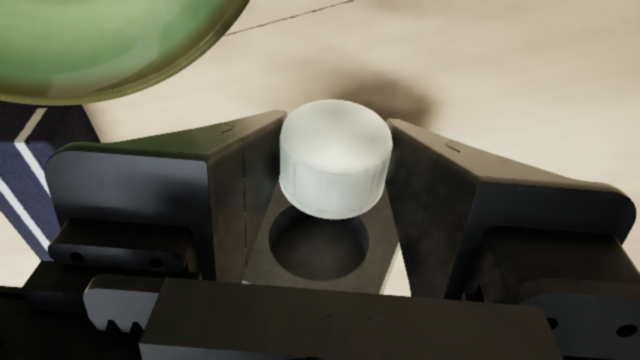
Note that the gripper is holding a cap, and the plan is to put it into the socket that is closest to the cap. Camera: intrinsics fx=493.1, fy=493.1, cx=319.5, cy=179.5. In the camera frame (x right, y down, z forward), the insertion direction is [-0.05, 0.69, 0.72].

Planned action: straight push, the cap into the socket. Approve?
Not yet. Move the cap 2.4 mm left and 2.0 mm farther from the camera. Then slide it straight in.
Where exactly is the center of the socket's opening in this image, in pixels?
(318, 237)
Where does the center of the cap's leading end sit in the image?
(331, 179)
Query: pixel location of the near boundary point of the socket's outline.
(314, 280)
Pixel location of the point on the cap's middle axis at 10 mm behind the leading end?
(334, 156)
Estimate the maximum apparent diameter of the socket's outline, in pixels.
101
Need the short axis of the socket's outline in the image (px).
81
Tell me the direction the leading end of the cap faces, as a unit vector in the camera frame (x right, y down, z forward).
[-0.06, 0.68, 0.74]
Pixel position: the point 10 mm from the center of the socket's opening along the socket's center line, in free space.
(320, 220)
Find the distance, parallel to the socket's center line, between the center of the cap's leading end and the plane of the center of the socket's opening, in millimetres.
33.1 mm
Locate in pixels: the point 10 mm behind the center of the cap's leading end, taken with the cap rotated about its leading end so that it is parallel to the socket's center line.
(334, 155)
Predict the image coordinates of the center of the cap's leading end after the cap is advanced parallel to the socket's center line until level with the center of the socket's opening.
(325, 242)
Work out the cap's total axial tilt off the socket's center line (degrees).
1
